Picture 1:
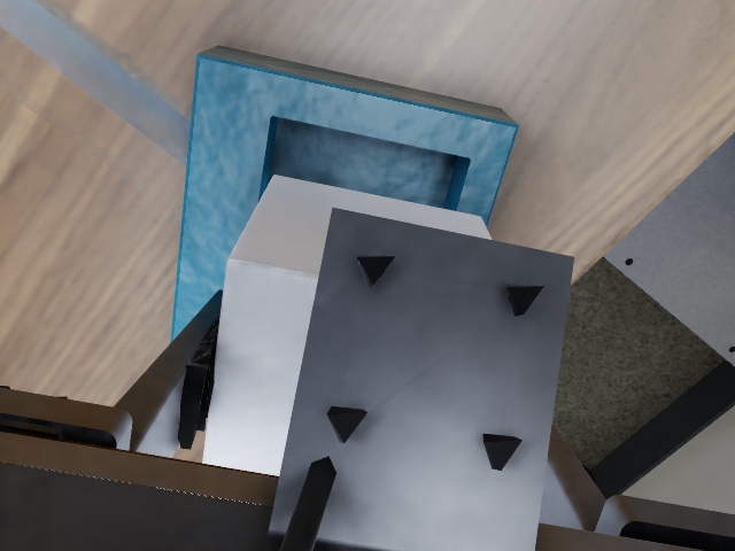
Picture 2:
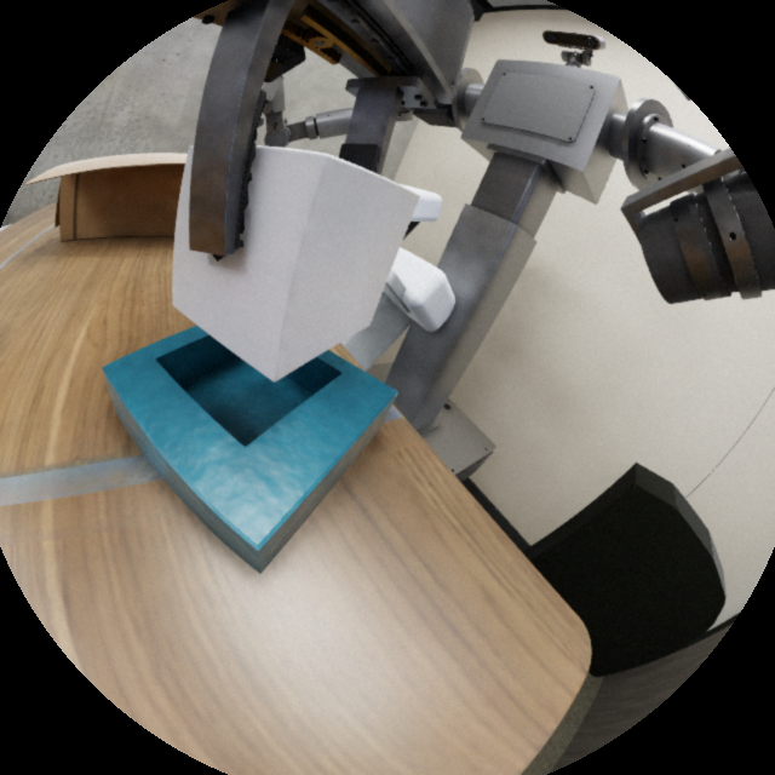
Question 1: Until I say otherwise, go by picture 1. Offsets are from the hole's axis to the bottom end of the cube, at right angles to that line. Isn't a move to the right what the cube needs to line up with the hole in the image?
No

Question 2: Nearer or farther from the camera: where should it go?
nearer

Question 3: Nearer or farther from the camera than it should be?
farther

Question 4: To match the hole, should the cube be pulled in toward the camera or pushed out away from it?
Pulled in
